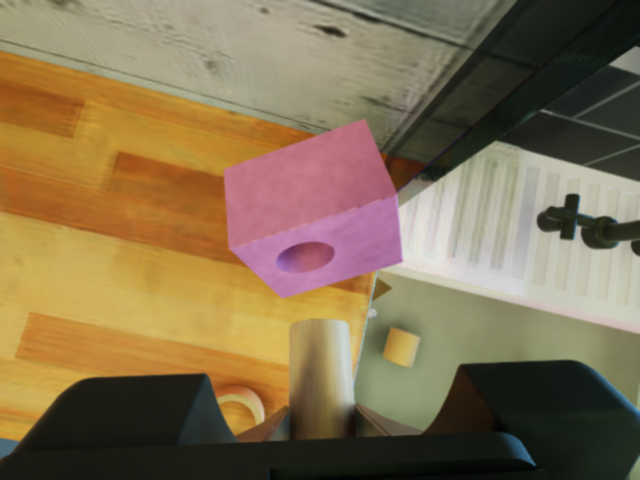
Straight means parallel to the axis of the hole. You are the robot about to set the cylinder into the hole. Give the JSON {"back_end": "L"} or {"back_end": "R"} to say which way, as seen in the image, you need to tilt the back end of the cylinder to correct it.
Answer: {"back_end": "R"}
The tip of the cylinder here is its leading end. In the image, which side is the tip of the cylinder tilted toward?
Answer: Right
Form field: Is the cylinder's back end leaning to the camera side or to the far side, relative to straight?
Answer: The back end leans 6° to the far side.
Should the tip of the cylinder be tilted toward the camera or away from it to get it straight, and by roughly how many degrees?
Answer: Away from the camera, 6°
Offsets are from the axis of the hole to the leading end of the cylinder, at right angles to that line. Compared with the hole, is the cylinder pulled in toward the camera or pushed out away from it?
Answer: Pushed out
